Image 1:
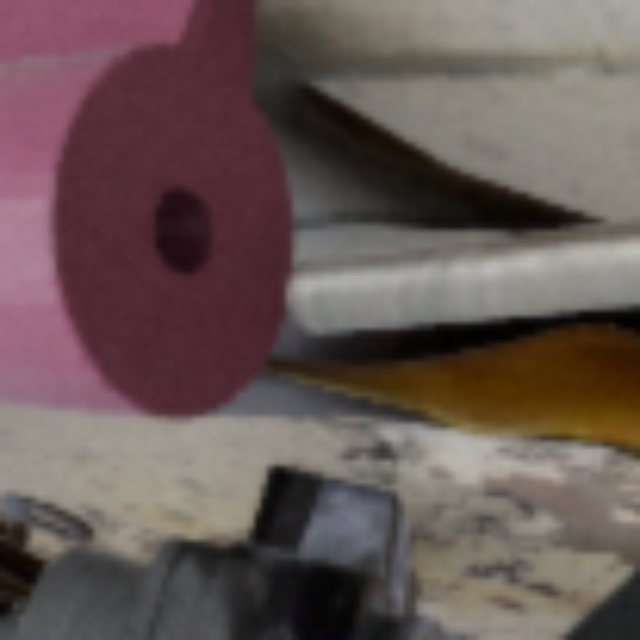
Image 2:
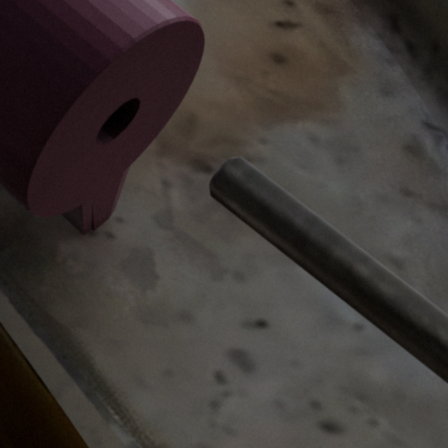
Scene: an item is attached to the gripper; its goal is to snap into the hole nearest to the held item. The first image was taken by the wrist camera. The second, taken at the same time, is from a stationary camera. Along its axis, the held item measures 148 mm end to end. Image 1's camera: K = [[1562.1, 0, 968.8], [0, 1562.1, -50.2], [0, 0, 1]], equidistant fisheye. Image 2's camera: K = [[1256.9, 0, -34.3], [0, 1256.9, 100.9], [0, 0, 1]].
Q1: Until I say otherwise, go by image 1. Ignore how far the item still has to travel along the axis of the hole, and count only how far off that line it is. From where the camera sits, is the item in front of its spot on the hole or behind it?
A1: in front

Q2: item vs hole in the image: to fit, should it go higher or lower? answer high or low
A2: high

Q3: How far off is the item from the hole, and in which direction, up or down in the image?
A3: 7.0 mm down

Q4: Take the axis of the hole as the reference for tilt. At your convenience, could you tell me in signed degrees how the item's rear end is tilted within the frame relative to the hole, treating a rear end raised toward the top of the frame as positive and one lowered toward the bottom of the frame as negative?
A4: +3°

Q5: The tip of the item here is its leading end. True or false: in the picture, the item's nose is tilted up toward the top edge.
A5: False

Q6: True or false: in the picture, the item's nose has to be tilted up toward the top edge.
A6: True
